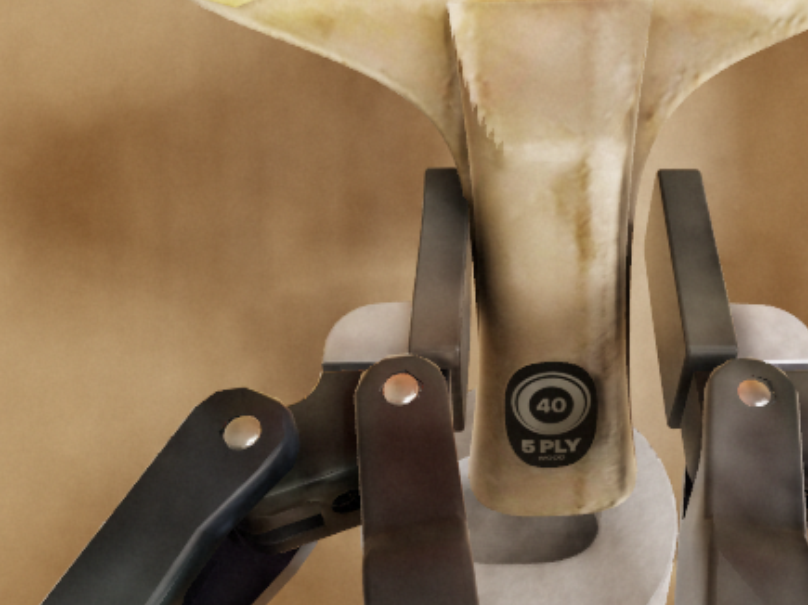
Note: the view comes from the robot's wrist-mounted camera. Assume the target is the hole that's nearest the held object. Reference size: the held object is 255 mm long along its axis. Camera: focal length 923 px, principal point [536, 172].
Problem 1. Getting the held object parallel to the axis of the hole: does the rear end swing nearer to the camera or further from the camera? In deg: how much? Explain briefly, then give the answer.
Leading end at [552, 468]
50 mm back along its center line: [558, 274]
If it were straight, that would be at [556, 291]
The difference has a component of 18.3 px further from the camera
At about 4.28 px/mm, that's 18.3 / 4.28 = 4.3 mm
Its rear end leans asin(4.3 / 50) = 5° that way, so its leading end points nearer to the camera
Answer: 5° nearer
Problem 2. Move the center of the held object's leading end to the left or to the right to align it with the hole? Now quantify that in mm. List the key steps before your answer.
Leading end at [552, 468], hole at [519, 506]
Gap along the axis ≈ 14.5 mm
Pushed straight in, it lands at [551, 509]
Its miss has a component of 32.8 px to the right
Scale that way ≈ 4.79 px/mm
Offset = 32.8 / 4.79 = 6.8 mm
Answer: 6.8 mm left
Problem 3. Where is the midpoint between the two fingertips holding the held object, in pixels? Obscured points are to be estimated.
[561, 207]
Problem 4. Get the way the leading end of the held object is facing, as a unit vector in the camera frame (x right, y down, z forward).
[-0.01, 0.83, 0.55]
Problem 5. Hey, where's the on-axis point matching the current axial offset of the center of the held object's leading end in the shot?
[518, 465]
